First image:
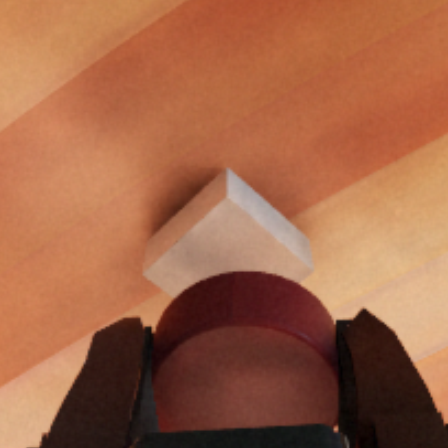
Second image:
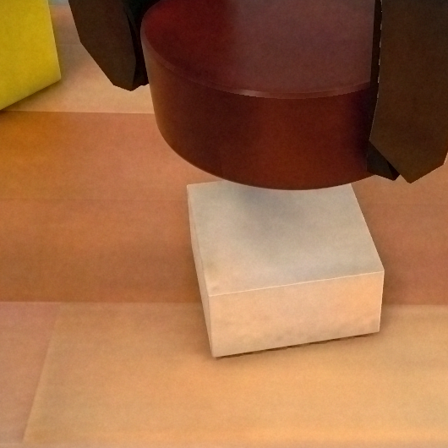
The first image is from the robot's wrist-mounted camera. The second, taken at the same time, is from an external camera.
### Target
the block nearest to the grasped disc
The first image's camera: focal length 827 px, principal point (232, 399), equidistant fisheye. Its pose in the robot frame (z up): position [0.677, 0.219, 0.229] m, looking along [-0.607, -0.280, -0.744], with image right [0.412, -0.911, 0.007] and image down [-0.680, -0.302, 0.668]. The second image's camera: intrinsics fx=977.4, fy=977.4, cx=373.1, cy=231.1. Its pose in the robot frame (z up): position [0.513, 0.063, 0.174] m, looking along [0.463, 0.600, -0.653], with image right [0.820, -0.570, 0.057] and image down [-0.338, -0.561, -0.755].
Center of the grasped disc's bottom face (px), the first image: (245, 349)
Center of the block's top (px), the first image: (228, 272)
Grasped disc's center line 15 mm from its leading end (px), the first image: (246, 393)
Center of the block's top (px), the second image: (281, 225)
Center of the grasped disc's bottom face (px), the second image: (290, 116)
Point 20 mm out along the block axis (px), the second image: (280, 130)
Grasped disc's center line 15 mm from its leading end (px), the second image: (291, 27)
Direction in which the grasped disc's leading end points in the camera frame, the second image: [-0.07, 0.78, 0.62]
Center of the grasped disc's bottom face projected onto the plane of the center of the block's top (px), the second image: (290, 242)
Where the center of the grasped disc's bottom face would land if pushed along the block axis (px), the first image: (243, 282)
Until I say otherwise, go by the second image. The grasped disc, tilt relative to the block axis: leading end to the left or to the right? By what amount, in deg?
Left, 1 deg
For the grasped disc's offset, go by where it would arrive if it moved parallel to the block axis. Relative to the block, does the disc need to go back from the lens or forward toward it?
Back from the lens, 4 mm.
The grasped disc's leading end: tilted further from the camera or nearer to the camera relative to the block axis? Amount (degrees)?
Nearer, 2 deg
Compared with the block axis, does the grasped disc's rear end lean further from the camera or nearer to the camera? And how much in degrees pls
Further, 2 deg
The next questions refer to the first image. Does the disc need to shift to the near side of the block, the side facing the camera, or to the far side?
near
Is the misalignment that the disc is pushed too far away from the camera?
Yes
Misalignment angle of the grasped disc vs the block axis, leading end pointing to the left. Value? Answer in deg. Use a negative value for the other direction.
-1
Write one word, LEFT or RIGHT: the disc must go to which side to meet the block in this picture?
LEFT
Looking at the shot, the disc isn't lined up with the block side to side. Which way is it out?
Right
